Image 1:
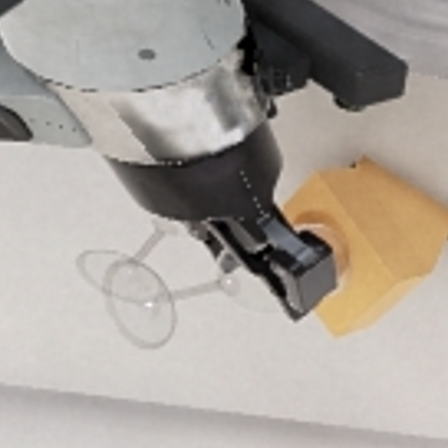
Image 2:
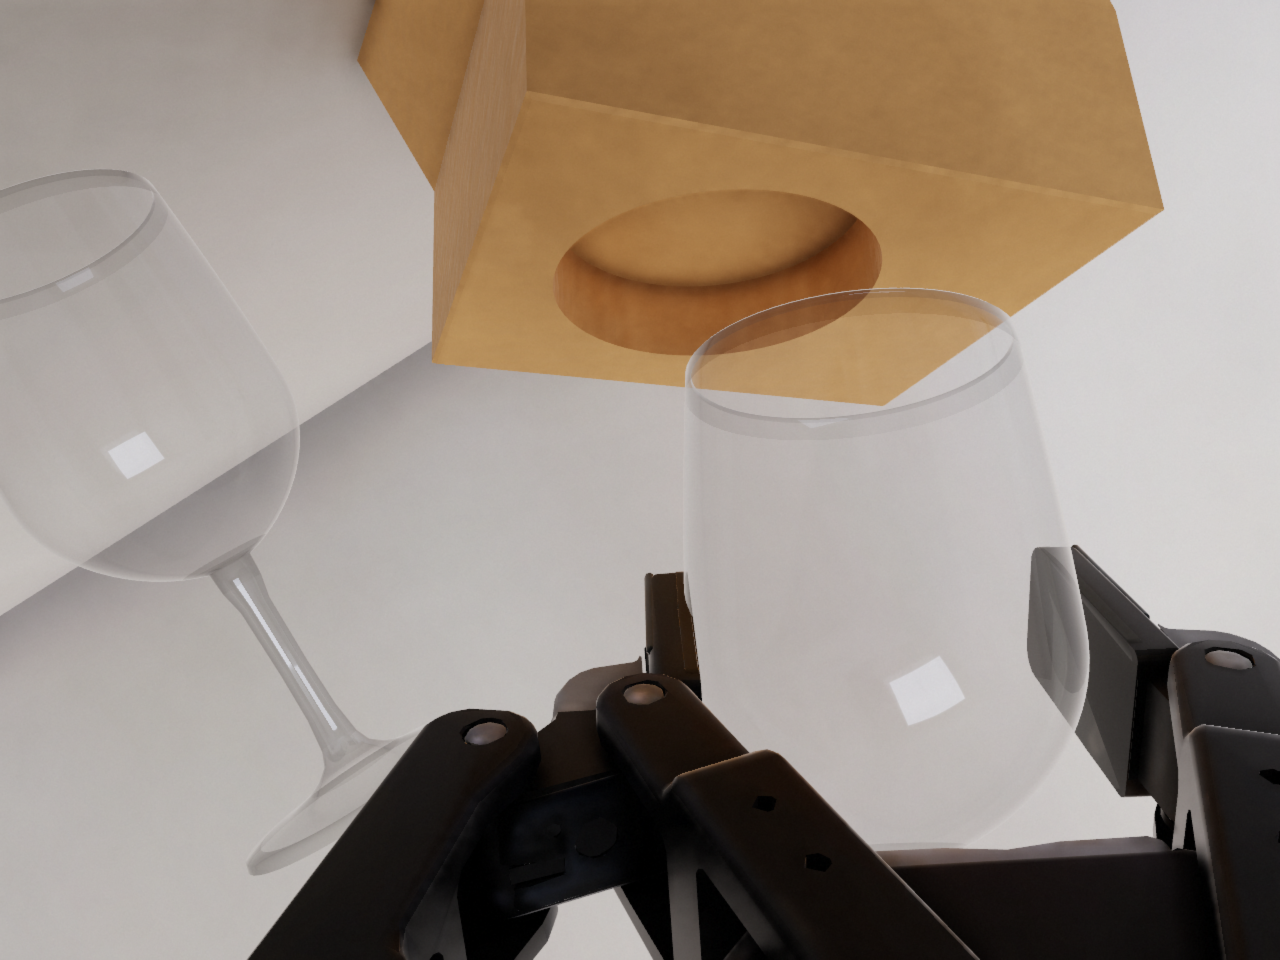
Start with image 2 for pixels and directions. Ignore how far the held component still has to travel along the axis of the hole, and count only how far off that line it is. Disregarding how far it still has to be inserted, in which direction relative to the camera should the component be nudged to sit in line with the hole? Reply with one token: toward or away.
away
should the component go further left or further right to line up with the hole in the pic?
further left
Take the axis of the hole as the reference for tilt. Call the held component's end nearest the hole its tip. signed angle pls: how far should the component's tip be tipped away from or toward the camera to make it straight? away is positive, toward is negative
+2°
